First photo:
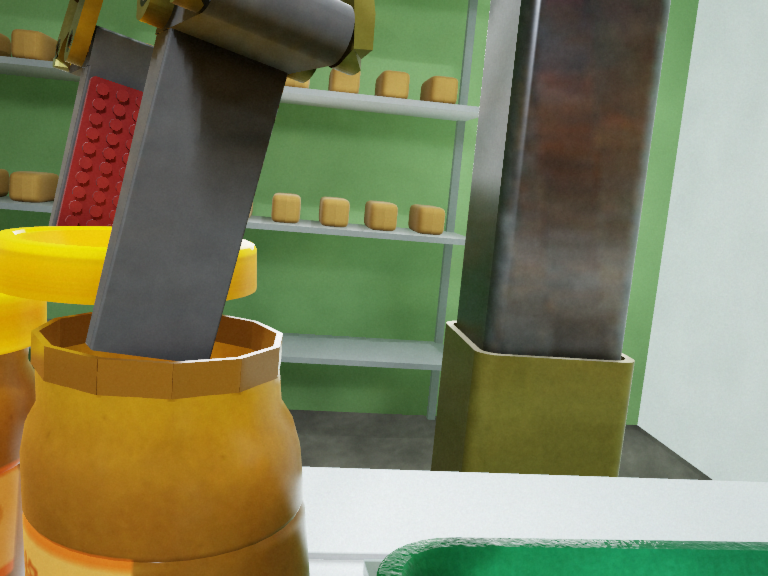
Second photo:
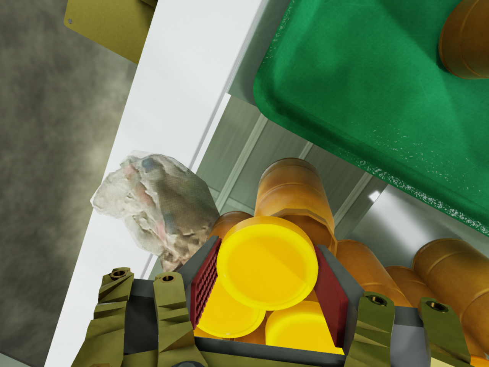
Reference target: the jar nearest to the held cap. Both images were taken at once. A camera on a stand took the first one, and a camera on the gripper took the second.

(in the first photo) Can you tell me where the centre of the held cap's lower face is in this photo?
[129, 283]
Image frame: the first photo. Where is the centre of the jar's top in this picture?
[164, 331]
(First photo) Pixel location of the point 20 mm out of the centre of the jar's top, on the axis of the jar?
[168, 240]
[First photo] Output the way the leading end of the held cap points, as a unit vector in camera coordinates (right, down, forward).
[-0.07, 0.99, 0.14]
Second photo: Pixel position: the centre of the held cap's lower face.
[266, 259]
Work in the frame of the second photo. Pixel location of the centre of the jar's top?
[295, 250]
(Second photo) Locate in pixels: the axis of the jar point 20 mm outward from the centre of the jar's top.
[299, 270]
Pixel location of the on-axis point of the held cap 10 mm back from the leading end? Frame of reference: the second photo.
[266, 270]
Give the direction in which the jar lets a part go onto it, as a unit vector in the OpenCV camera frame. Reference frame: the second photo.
[0.10, -0.29, 0.95]
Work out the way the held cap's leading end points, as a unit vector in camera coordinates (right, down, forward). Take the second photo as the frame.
[0.11, -0.30, 0.95]
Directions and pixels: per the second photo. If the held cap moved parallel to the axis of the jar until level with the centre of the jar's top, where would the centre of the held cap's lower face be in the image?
[266, 252]
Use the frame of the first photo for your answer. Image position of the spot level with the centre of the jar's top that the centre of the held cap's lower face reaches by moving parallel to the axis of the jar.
[128, 315]
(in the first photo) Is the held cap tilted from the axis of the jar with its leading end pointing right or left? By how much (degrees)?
1° right
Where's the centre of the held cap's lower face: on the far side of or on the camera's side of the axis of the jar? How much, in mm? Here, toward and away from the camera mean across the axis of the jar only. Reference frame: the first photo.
16 mm to the far side
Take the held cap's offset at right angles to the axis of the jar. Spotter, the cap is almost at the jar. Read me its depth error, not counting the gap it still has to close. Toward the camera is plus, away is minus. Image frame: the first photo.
-16 mm
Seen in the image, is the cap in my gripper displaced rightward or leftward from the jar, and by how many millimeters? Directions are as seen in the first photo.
Leftward, 8 mm
